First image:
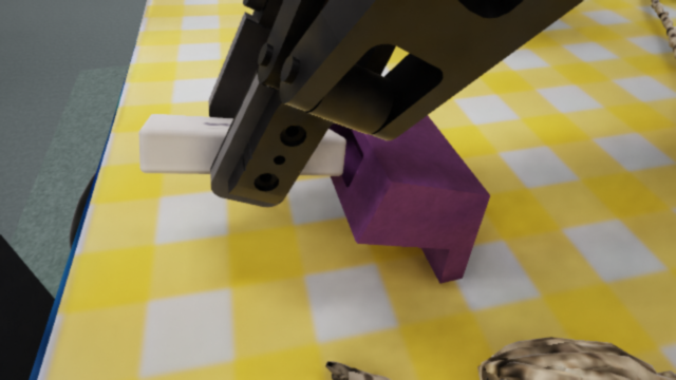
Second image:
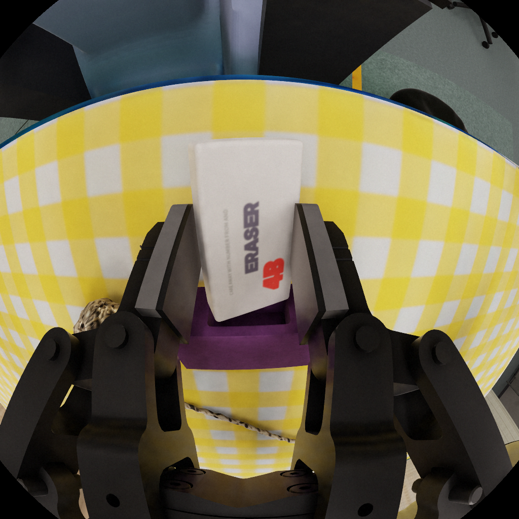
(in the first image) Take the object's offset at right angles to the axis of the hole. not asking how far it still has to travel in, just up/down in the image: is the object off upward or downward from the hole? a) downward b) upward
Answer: a

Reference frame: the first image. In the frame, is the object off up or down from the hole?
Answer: down

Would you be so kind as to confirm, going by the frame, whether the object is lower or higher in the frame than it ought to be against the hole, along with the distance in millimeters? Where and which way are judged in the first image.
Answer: Lower, 2 mm

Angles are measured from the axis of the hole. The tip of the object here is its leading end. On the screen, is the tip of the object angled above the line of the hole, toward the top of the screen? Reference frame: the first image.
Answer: Yes

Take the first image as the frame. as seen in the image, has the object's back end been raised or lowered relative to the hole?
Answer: it's been lowered.

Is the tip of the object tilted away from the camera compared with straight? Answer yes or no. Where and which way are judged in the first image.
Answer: no

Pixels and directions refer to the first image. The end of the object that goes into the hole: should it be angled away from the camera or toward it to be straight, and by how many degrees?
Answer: Away from the camera, 6°

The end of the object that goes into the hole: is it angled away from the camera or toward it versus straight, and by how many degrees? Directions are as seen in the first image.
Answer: Toward the camera, 6°

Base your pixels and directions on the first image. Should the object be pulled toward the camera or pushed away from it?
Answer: pulled
